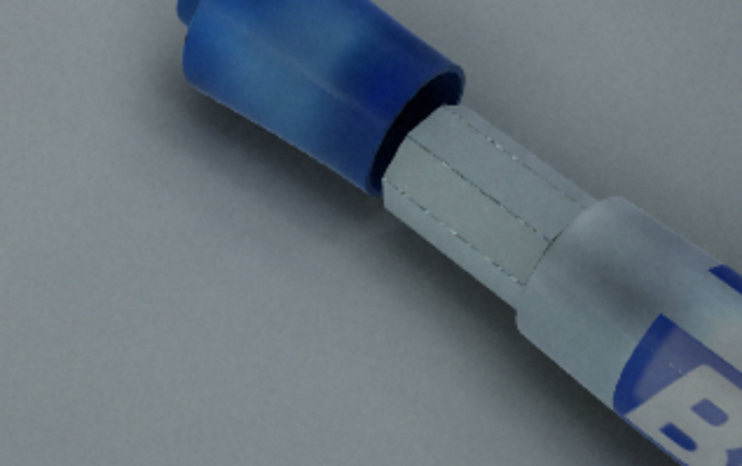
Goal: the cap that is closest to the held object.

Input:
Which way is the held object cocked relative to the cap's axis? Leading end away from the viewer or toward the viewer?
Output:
away
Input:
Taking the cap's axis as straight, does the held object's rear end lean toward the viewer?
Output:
yes
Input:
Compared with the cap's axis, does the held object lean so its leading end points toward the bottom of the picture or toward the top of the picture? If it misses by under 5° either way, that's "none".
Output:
none
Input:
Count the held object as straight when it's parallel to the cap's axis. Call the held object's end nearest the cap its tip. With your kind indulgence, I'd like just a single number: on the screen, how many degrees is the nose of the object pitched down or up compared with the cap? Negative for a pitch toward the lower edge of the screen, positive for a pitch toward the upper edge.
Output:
+2°
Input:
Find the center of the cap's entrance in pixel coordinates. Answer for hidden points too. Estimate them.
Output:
[416, 131]
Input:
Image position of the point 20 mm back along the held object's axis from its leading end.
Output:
[581, 273]
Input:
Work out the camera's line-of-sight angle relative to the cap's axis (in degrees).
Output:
71
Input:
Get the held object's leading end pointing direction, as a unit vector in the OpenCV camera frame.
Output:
[-0.66, -0.52, 0.53]
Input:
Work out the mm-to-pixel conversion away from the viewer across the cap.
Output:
3.3
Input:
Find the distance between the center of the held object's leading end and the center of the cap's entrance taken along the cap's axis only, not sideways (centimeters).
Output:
0.2
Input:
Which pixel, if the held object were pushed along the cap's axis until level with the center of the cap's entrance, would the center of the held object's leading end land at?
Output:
[408, 144]
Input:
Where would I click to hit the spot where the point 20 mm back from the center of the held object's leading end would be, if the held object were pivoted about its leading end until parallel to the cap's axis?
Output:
[590, 271]
